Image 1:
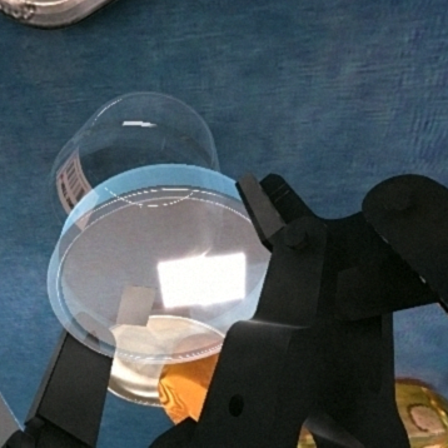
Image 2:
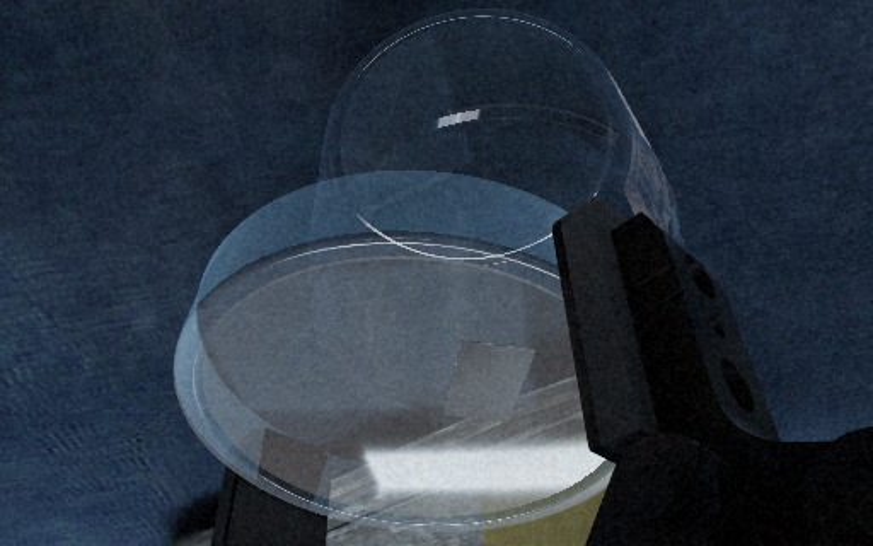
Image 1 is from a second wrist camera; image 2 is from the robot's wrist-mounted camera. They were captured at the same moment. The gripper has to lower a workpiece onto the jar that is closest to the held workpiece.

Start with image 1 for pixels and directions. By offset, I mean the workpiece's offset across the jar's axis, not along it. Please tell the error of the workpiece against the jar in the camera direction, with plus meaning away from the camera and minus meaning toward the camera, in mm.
+3 mm

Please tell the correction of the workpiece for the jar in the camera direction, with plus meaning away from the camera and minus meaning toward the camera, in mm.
-3 mm

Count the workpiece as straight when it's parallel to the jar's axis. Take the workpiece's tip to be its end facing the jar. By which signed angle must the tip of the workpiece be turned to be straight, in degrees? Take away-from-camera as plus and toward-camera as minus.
-3°

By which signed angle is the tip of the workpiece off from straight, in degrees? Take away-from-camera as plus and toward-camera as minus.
+3°
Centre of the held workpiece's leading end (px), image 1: [168, 258]
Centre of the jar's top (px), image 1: [131, 221]
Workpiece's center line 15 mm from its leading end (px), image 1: [170, 290]
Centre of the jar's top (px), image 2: [501, 313]
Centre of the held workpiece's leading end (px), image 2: [421, 354]
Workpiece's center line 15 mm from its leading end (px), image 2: [415, 421]
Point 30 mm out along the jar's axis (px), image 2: [521, 431]
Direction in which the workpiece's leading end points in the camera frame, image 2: [0.05, -0.68, 0.73]
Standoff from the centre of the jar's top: 15 mm
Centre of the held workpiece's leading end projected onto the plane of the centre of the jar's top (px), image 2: [419, 300]
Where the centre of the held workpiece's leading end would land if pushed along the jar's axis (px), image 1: [170, 232]
